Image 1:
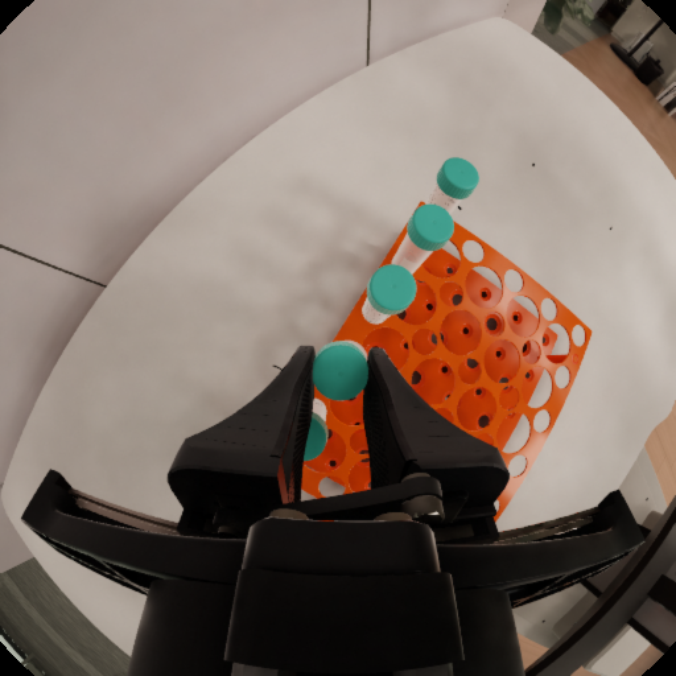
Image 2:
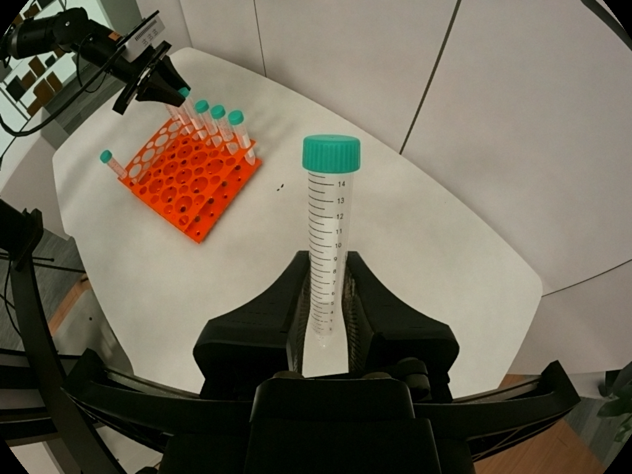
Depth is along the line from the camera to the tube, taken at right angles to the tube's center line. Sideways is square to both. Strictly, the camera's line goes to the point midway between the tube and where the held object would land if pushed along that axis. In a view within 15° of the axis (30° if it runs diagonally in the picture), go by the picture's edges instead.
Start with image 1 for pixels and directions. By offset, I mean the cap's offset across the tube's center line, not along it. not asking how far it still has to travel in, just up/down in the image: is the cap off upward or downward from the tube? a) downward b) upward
a
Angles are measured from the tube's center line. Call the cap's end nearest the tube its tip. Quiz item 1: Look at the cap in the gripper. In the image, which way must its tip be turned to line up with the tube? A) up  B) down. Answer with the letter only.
B
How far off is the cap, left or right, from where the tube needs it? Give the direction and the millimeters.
3.1 mm left
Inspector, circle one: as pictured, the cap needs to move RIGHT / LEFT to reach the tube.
Right
